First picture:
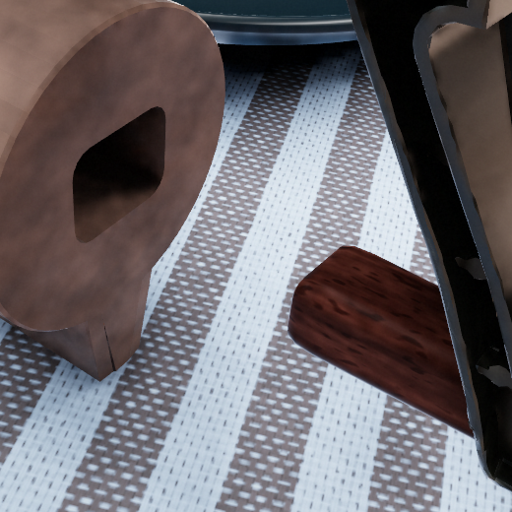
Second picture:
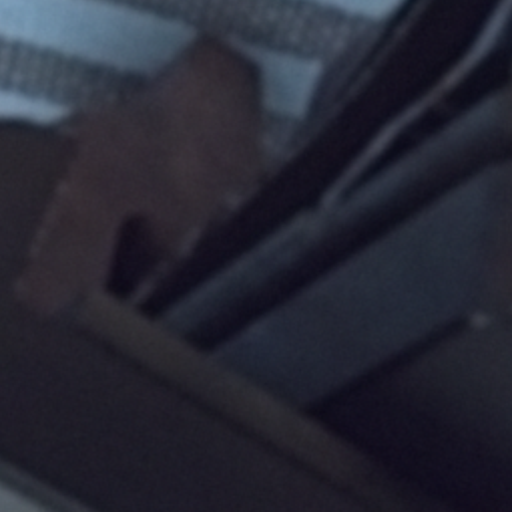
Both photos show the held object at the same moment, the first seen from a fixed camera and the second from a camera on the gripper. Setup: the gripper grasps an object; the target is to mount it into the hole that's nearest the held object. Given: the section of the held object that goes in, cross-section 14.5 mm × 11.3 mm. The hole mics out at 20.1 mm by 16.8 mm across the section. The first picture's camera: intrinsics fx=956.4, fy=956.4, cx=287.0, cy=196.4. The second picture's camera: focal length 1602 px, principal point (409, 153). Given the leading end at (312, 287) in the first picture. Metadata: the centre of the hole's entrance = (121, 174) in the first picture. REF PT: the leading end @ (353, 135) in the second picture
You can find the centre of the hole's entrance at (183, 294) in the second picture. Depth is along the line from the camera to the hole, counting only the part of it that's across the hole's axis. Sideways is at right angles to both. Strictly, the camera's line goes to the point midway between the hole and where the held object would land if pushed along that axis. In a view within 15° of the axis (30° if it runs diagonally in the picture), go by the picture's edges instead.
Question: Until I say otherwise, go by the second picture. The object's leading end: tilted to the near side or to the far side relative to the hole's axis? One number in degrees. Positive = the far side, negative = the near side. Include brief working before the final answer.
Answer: If it were straight, the object would be seen about 52° from end-on
It's seen about 51° from end-on
Its rear end leans 52 - 51 = 1° to the near side, so its leading end points to the far side
Final answer: 1
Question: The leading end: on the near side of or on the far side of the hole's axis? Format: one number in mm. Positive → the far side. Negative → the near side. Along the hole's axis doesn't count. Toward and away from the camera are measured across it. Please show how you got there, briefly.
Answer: The second picture: leading end at (353, 135), hole at (183, 294)
The first picture: leading end at (312, 287), hole at (121, 174)
Let g be the gap along the axis, d the offset away from the second picture's camera, and s the offset downward in the second picture
s ≈ -2.2 mm
In the second picture it looks 24.4 mm out along the axis: 0.69 g + 0.73 d + 0.01 s = 24.4
In the first picture it looks 1.5 mm across the axis (down is positive): 0.97 d + 0.25 s = 1.5
Solving: g = 33.2 mm, d = 2.1 mm
Final answer: 2.1
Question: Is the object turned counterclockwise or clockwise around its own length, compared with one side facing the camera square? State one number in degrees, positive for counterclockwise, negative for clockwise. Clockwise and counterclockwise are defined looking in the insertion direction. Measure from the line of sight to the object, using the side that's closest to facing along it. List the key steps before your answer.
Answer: Across its leading end, its midline runs from (302, 98) to (402, 171)
Square to the camera, that would run from (313, 82) to (393, 187)
So it's rolled about 25° counterclockwise
Final answer: 25
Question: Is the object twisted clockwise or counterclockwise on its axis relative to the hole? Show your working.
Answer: Across its leading end, its midline runs from (302, 98) to (402, 171)
Matched to the hole, that would run from (301, 103) to (403, 165)
So it's rolled about 7° clockwise
Final answer: clockwise
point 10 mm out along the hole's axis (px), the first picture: (175, 202)
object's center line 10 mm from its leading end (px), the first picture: (376, 320)
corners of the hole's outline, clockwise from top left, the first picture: (71, 159), (166, 98), (163, 187), (75, 252)
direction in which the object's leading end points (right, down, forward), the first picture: [-0.83, -0.40, 0.40]
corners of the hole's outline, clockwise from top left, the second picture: (125, 201), (262, 275), (242, 389), (96, 316)
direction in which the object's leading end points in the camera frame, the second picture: [-0.64, 0.46, 0.62]
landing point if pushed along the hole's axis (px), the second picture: (182, 272)
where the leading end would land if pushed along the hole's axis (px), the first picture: (125, 187)
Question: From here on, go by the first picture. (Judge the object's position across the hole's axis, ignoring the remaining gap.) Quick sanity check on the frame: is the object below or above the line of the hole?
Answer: Below
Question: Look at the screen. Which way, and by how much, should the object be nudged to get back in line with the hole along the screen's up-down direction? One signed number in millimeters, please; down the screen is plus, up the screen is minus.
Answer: -1.5 mm
